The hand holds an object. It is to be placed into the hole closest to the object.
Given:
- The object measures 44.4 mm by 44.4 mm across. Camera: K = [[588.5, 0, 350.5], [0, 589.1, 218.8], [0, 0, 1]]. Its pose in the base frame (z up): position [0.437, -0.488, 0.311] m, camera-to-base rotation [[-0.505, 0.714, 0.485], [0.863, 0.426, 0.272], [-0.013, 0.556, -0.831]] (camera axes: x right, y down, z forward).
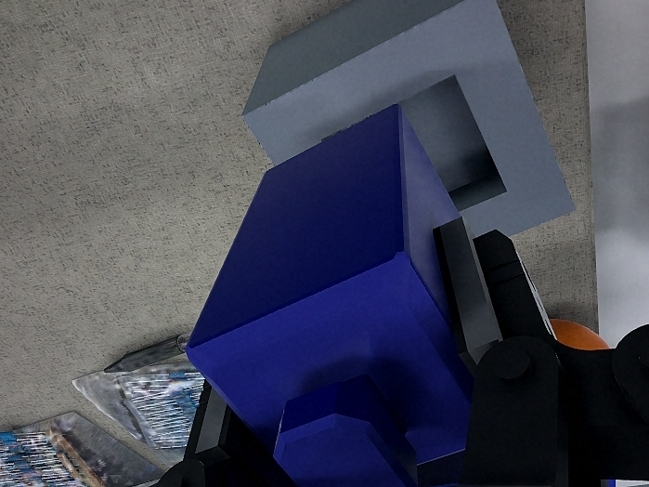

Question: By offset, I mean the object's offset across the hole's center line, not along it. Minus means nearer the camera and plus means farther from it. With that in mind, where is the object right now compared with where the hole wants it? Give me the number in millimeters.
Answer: -9.3 mm

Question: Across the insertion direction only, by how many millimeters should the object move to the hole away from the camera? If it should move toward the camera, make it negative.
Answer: +9.3 mm

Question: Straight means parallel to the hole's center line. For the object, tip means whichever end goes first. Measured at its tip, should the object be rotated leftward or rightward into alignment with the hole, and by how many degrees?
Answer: Leftward, 2°

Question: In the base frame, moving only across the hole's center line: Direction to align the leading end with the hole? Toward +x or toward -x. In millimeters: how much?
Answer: 2.9 mm -x

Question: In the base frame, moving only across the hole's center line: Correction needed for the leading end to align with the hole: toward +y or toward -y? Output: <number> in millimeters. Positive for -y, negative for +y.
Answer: -19.1

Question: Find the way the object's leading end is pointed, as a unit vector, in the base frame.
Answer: [0.06, 0.08, -0.99]

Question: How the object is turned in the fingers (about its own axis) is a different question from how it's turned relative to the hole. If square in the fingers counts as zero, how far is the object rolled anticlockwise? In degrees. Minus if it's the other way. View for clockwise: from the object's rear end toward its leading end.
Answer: 0

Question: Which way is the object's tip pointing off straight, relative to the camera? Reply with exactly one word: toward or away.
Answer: away

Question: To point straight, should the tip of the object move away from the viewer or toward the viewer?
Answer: toward

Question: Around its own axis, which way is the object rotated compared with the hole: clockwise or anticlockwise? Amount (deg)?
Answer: 2 degrees anticlockwise

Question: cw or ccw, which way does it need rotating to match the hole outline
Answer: cw

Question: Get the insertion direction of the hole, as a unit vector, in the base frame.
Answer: [0.00, 0.00, -1.00]
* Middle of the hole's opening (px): (416, 166)
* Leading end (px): (366, 200)
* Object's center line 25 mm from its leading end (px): (363, 243)
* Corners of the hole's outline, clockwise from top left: (319, 139), (455, 73), (508, 191), (384, 243)
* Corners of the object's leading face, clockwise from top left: (262, 171), (398, 100), (467, 227), (339, 284)
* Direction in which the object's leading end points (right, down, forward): [0.06, -0.48, 0.88]
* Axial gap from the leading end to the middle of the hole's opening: 34.2 mm
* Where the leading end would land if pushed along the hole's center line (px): (365, 147)
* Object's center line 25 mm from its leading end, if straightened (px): (367, 250)
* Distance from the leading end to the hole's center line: 19.3 mm
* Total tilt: 6 degrees
